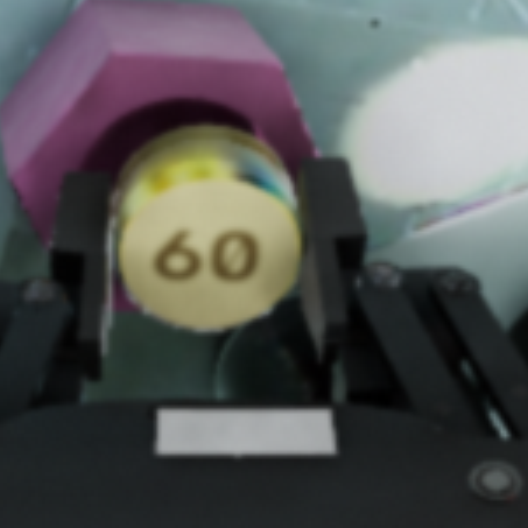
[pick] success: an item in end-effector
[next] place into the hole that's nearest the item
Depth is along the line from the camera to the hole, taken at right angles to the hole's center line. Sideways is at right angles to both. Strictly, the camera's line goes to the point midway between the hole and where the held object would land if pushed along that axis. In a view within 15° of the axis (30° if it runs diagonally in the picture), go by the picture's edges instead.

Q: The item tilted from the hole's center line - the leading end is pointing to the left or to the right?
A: Right
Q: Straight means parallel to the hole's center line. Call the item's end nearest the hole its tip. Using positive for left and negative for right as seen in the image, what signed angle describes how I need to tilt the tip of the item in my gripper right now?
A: 10°
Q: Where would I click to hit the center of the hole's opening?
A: [177, 191]
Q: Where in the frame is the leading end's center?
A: [203, 203]
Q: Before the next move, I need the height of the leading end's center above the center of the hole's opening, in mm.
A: 5.5
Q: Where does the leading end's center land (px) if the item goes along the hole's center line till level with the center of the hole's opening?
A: [196, 189]
